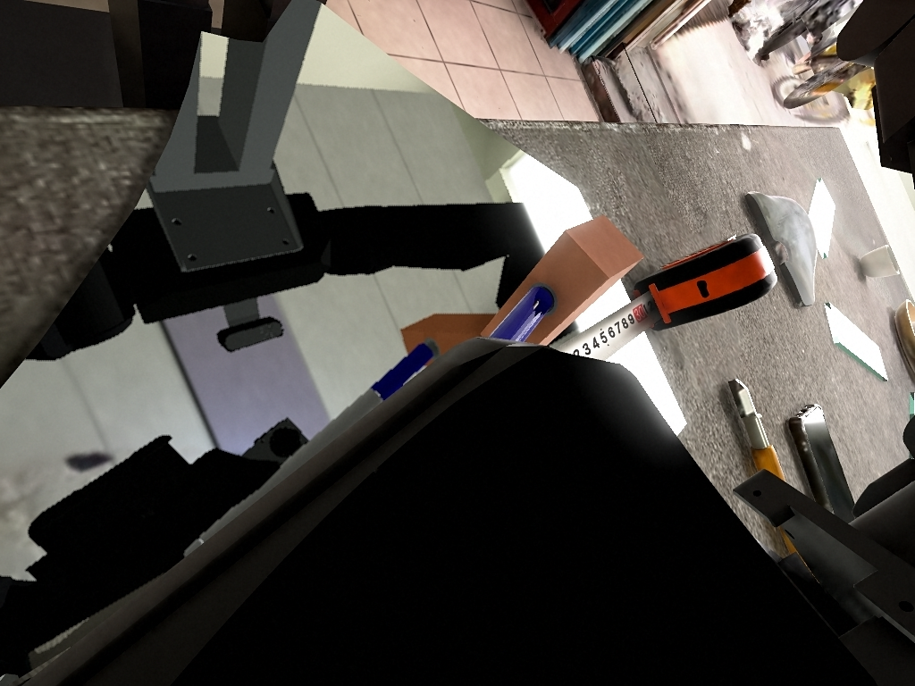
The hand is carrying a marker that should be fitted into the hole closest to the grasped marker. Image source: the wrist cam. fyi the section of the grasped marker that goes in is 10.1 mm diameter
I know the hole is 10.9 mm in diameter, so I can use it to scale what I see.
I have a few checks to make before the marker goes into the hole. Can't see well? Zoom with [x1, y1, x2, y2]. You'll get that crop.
[450, 230, 590, 370]
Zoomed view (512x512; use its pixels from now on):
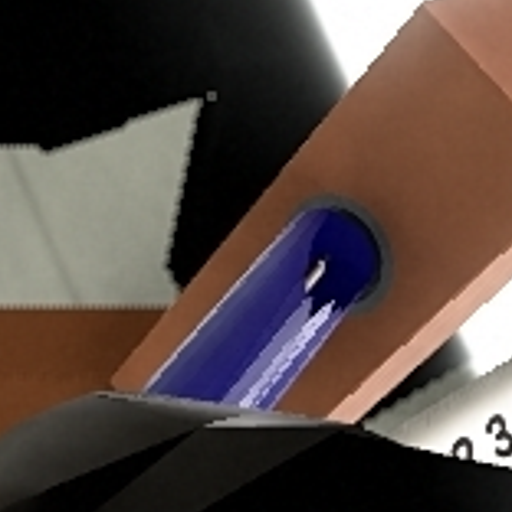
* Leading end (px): (329, 252)
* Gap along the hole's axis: 3 mm
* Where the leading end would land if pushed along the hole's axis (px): (344, 244)
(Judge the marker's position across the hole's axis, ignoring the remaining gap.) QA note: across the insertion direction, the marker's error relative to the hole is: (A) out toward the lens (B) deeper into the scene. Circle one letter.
A
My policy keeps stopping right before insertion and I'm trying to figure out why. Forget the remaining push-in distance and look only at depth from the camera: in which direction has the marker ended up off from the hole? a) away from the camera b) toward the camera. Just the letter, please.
b
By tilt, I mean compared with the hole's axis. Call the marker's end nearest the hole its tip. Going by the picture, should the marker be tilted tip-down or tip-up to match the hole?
tip-down
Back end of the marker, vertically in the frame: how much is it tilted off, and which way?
13°, down
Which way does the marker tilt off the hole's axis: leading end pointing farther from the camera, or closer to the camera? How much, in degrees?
Farther, 5°
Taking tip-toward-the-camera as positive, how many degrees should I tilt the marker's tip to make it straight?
5 degrees
